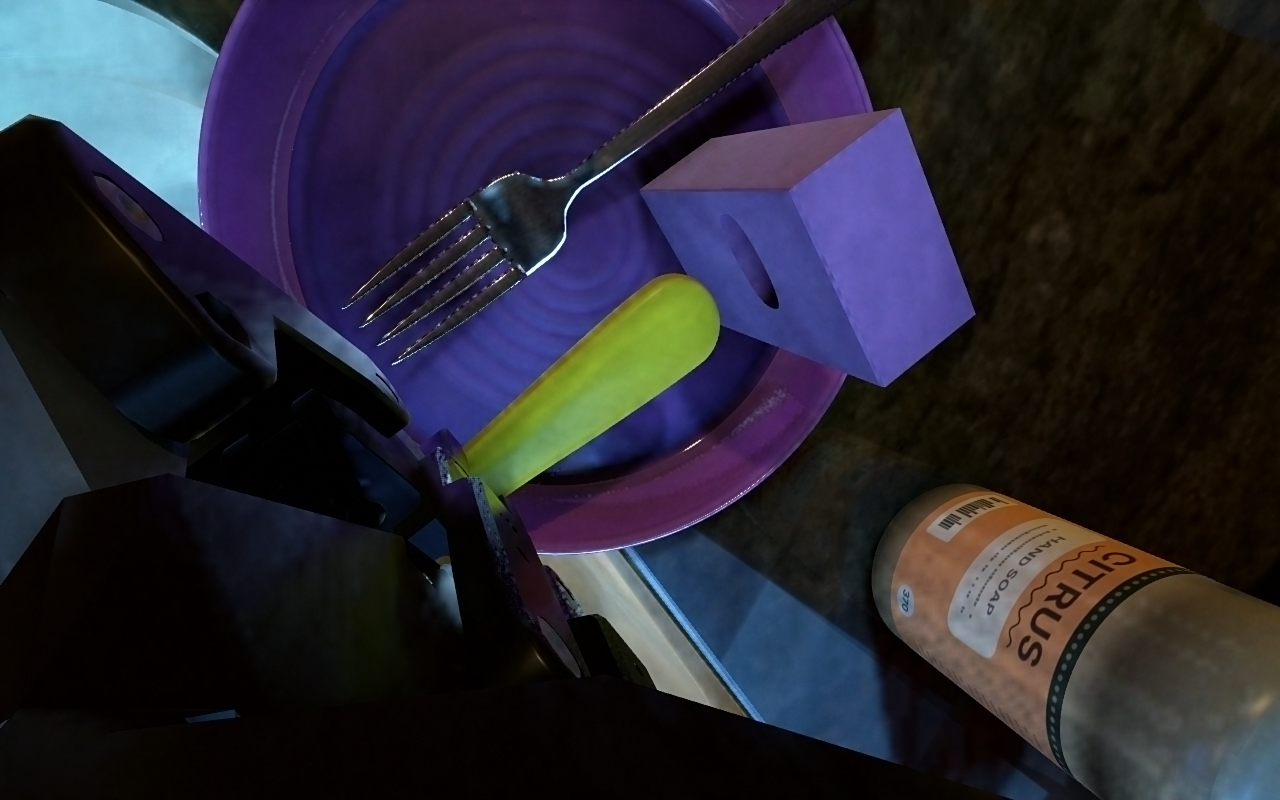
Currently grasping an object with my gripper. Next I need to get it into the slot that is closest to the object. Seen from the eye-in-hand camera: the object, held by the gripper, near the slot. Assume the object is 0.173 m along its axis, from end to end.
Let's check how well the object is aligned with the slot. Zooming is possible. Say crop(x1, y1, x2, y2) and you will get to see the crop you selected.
crop(430, 160, 860, 590)
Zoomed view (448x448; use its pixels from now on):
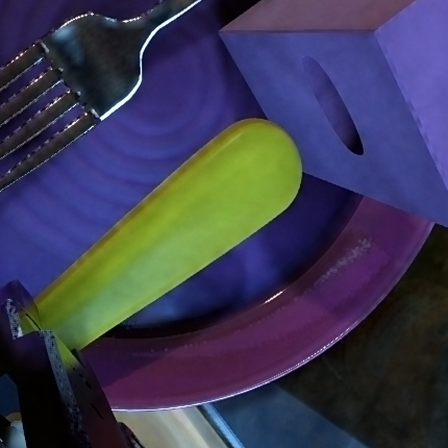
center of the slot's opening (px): (333, 107)
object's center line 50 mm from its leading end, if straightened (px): (110, 279)
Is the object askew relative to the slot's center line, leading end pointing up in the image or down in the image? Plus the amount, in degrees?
up, 0.5°
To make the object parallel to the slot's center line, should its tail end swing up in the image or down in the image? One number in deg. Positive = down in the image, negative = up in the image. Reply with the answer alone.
-0.5
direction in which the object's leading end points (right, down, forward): [0.78, -0.61, 0.11]
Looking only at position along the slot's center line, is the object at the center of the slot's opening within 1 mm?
no
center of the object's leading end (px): (292, 141)
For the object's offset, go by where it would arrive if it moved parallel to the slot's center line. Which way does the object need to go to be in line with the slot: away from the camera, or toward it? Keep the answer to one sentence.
It needs to go away from the camera.
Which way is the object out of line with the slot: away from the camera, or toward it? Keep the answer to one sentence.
It is out of line toward the camera.
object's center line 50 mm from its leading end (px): (111, 280)
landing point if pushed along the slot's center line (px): (341, 104)
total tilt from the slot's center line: 0.7°
